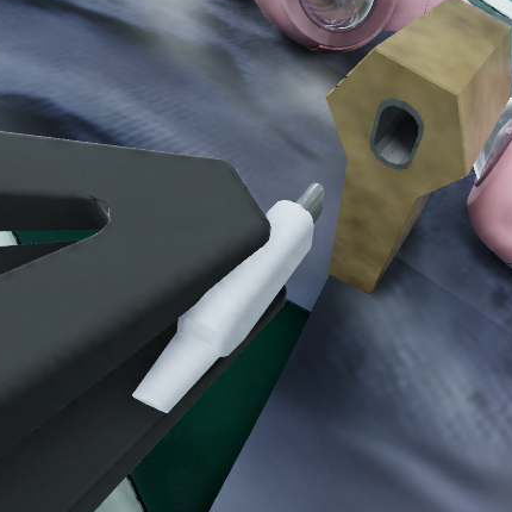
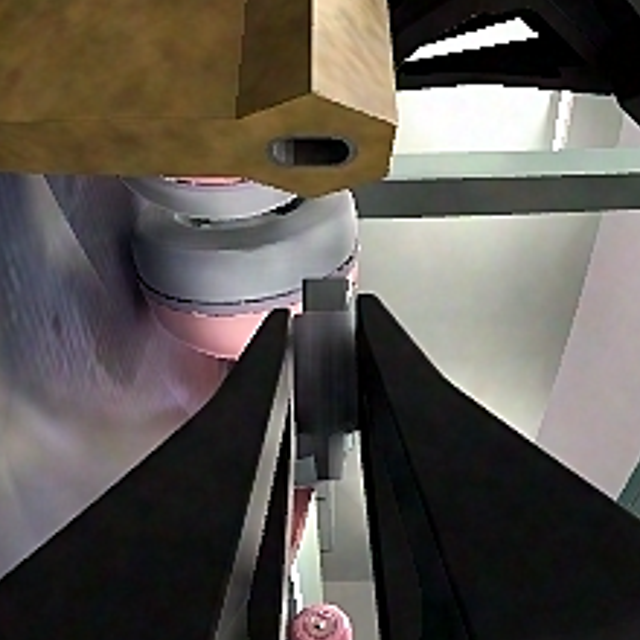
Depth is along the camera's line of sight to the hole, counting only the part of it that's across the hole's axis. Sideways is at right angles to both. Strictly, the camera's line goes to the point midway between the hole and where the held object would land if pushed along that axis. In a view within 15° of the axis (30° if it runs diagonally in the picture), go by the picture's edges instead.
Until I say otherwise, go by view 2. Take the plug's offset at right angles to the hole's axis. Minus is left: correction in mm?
-3 mm

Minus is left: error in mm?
3 mm

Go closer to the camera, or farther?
Farther.

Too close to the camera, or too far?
Too close.

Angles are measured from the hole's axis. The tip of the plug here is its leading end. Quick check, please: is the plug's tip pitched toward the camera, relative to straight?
Yes

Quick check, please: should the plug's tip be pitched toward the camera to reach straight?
No
